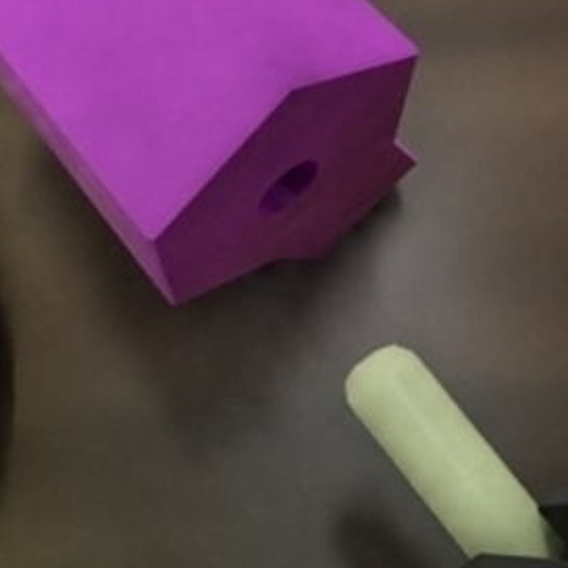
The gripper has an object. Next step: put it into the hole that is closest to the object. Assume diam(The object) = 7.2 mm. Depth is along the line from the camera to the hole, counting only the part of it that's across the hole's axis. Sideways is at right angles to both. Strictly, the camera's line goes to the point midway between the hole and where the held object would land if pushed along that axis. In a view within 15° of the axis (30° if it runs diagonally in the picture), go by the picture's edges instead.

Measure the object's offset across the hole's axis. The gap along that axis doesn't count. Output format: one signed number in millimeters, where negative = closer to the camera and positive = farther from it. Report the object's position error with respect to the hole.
-3.1

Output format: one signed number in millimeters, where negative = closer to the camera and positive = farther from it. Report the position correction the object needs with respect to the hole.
3.1

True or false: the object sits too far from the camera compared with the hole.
False

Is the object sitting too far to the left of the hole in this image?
Yes

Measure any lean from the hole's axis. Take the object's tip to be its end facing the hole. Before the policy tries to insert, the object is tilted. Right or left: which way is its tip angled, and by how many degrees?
Right, 2 degrees

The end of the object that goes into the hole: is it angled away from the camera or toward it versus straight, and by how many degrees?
Toward the camera, 5°

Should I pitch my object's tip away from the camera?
Yes.

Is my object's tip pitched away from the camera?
No.
